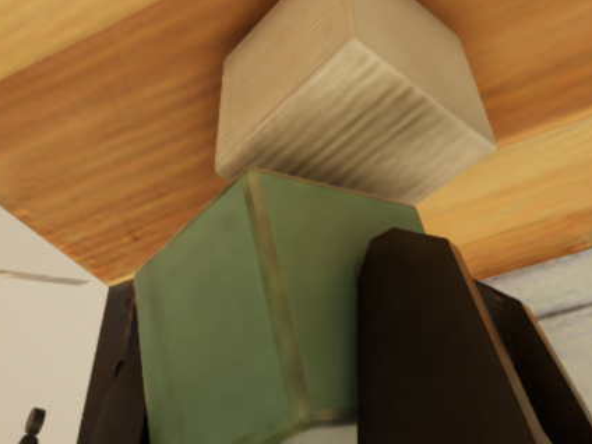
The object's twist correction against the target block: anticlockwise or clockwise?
The twist correction is clockwise.
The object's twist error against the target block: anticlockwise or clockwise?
The twist error is anticlockwise.
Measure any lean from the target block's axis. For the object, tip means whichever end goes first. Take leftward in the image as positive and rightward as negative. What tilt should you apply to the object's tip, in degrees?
-9.9°
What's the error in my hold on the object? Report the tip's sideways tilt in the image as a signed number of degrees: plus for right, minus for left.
-9.9°
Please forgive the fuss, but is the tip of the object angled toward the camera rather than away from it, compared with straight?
Yes
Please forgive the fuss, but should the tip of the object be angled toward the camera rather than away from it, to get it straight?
No
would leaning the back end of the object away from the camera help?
no
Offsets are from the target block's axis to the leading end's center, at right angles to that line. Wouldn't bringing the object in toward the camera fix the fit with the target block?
Yes
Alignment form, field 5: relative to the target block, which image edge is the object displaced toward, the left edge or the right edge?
Left edge
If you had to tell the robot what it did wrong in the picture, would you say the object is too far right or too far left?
I'd say it's too far left.
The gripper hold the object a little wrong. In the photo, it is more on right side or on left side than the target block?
Left side
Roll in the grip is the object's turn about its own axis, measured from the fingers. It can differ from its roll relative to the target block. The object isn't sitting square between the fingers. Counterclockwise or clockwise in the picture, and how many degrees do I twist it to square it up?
Clockwise, 11.9°
